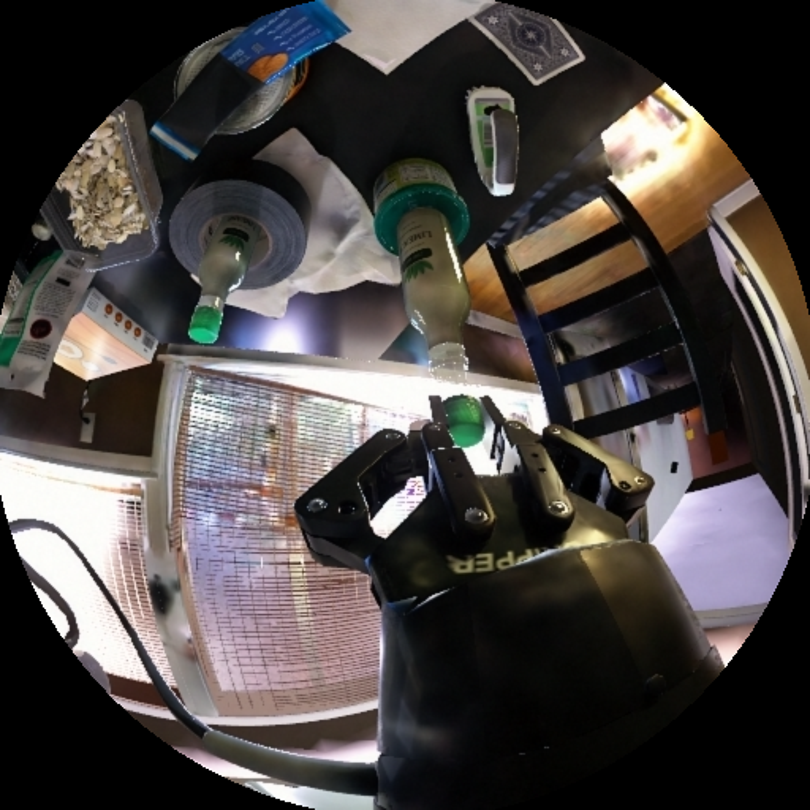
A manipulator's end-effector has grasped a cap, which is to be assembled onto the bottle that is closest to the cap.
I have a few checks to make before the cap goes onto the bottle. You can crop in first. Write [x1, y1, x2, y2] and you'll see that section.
[360, 320, 520, 480]
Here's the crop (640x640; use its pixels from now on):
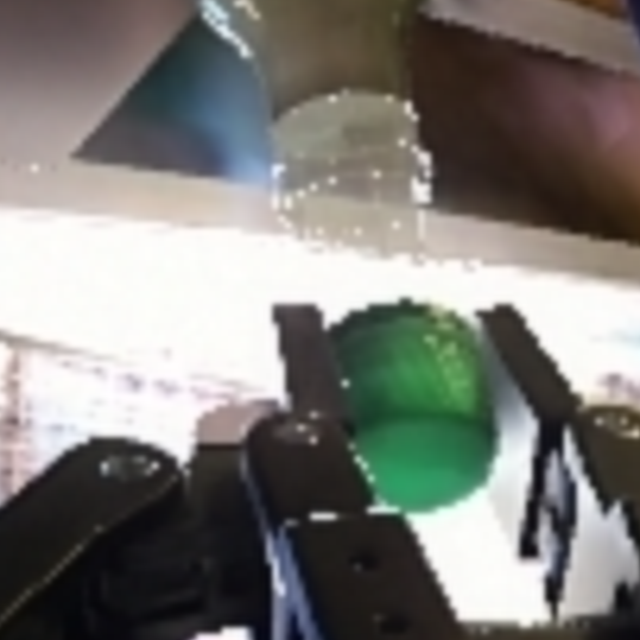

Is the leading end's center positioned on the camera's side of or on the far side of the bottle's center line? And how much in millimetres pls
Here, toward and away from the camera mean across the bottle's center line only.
Unclear from this view: somewhere between 10.0 mm to the camera's side and 3.0 mm to the far side. A closer look or another angle would help.

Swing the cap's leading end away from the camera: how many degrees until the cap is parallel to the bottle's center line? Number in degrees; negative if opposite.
-24

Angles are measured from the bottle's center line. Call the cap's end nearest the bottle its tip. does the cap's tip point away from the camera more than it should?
yes
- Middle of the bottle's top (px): (368, 300)
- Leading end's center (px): (395, 355)
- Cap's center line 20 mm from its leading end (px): (411, 468)
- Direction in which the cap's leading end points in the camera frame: [0.00, -0.76, 0.65]
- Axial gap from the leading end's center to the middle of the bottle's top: 9.6 mm
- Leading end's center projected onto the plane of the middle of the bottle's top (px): (386, 293)
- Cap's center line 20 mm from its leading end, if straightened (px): (413, 488)
